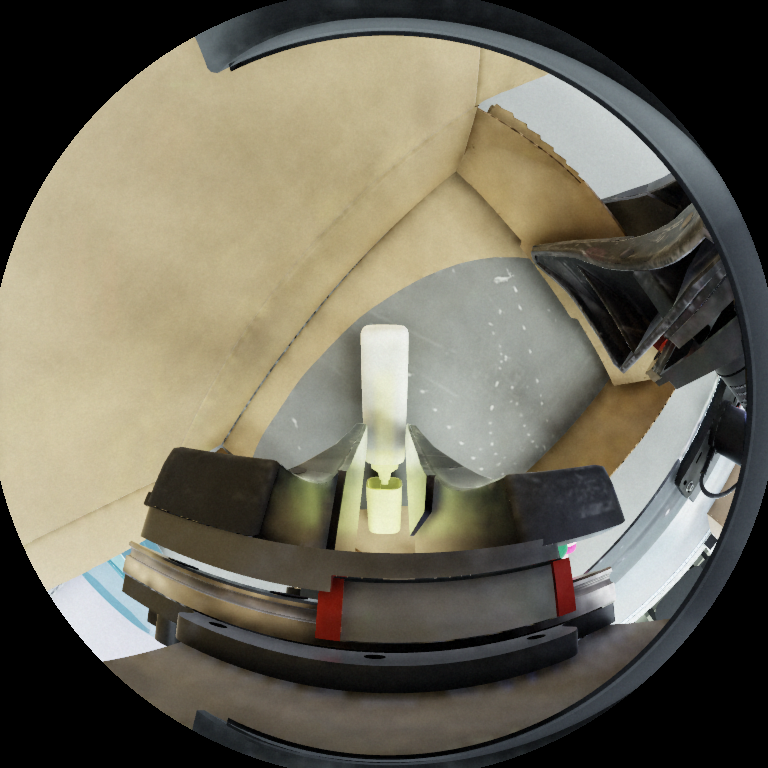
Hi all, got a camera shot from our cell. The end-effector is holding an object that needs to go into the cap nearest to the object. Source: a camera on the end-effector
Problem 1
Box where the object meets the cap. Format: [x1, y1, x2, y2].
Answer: [350, 430, 450, 530]
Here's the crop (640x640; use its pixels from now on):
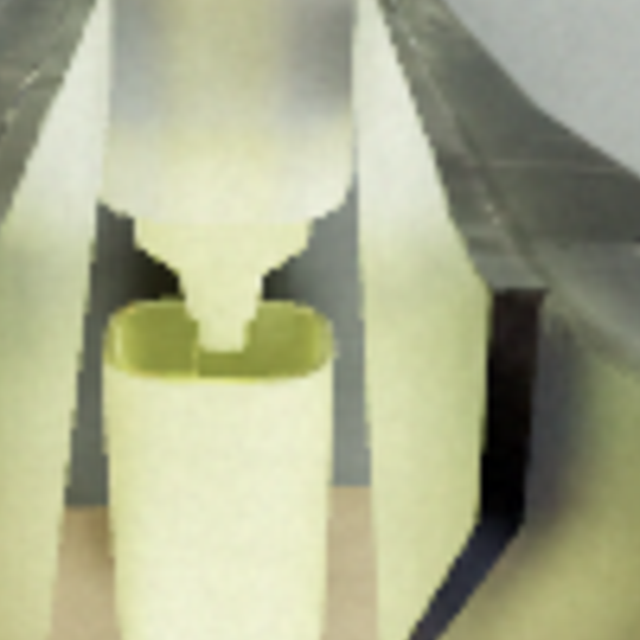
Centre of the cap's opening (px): (218, 339)
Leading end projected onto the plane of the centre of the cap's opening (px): (221, 359)
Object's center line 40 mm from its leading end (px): (222, 20)
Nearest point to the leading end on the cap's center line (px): (218, 326)
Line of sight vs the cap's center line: 55°

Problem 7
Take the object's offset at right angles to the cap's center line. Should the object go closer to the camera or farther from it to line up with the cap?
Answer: Farther
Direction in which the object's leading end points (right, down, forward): [0.00, 0.92, 0.40]

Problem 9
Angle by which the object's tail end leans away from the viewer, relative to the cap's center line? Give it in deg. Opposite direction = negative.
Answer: -10

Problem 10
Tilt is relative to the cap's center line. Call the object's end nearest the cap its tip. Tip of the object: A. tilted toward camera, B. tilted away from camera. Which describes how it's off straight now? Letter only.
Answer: B
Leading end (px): (221, 345)
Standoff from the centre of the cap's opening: 2 mm
